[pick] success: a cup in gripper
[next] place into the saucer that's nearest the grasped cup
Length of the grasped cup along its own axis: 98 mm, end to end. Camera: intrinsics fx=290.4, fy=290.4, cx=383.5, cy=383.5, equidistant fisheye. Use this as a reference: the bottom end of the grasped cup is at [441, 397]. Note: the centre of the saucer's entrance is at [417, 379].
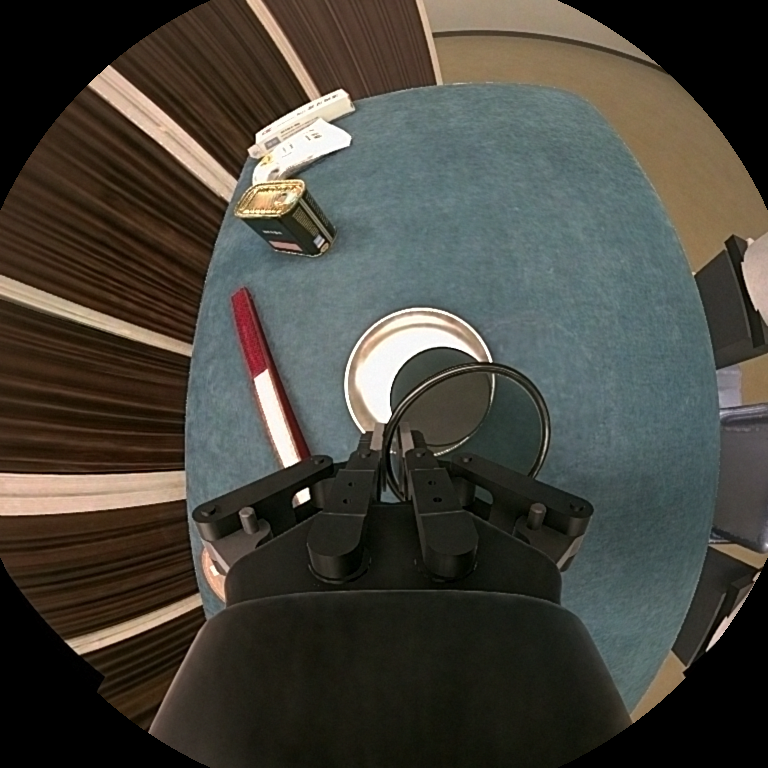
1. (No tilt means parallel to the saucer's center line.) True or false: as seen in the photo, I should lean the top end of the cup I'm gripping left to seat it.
True
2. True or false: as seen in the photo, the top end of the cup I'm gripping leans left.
False
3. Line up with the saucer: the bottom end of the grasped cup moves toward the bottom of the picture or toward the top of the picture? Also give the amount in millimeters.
Up, 20 mm
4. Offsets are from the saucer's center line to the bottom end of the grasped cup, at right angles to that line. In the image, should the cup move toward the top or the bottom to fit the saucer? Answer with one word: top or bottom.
top
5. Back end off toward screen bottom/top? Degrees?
Toward screen bottom, 23°
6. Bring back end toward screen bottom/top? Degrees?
Toward screen top, 23°
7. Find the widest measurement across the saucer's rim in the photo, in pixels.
146 px
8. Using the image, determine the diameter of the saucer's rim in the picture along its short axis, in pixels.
142 px
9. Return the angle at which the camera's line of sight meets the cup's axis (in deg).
20°
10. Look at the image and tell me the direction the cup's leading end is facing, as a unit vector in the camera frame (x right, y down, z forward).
[0.00, -0.25, 0.97]
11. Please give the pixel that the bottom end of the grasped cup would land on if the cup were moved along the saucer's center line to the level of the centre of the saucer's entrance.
[442, 400]
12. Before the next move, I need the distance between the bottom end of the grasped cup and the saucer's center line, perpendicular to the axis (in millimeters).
30 mm
